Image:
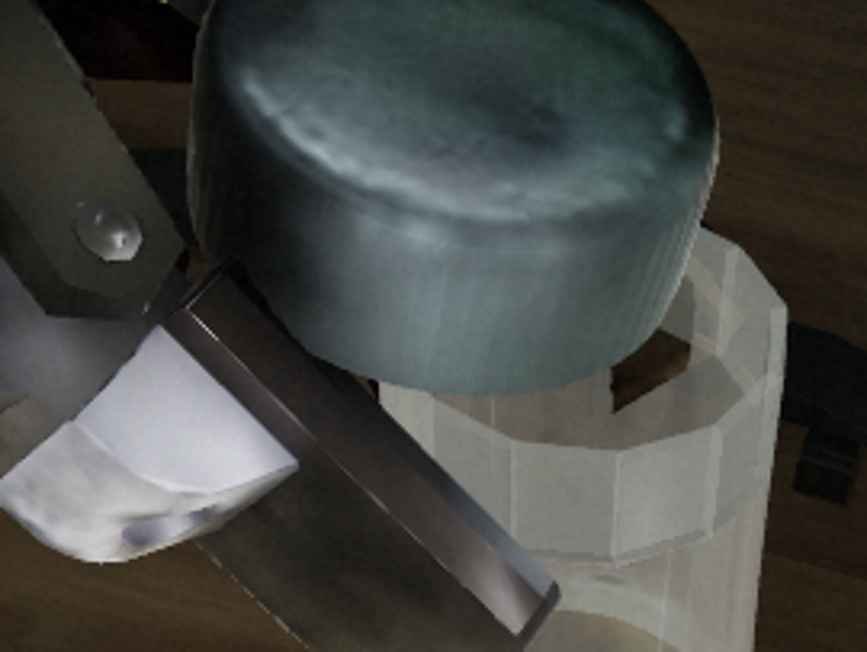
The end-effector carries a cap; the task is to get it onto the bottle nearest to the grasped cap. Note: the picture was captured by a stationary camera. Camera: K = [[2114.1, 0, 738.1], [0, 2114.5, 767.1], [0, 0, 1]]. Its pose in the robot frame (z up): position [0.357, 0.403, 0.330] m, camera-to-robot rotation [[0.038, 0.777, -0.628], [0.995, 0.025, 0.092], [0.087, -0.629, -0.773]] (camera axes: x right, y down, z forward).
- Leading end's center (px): (439, 219)
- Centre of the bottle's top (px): (585, 321)
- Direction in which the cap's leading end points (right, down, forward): [-0.25, 0.55, 0.79]
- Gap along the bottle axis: 0.73 cm
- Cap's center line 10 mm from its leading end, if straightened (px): (437, 115)
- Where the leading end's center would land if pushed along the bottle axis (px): (441, 289)
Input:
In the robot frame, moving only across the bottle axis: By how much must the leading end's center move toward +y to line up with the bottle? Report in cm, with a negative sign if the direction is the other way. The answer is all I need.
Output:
1.24
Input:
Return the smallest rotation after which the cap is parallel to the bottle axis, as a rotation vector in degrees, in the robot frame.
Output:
[9, -4, 0]
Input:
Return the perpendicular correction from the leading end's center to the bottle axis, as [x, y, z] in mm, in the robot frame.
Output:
[3.5, 12.4, 0.0]
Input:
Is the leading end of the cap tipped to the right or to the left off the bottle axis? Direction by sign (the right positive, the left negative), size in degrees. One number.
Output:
-9
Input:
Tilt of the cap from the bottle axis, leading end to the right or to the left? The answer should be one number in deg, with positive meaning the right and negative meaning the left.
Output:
-9
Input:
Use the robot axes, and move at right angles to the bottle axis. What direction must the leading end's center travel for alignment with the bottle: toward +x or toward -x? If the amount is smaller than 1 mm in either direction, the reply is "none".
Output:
+x
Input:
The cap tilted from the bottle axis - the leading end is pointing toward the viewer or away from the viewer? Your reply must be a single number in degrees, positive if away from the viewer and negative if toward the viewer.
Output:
5
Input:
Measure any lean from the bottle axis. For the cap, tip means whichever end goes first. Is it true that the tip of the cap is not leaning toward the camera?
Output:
Yes
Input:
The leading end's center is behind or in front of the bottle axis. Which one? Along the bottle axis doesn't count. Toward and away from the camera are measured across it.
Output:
Behind
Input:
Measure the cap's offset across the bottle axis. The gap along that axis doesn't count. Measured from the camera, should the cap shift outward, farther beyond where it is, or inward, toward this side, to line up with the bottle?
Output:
Inward
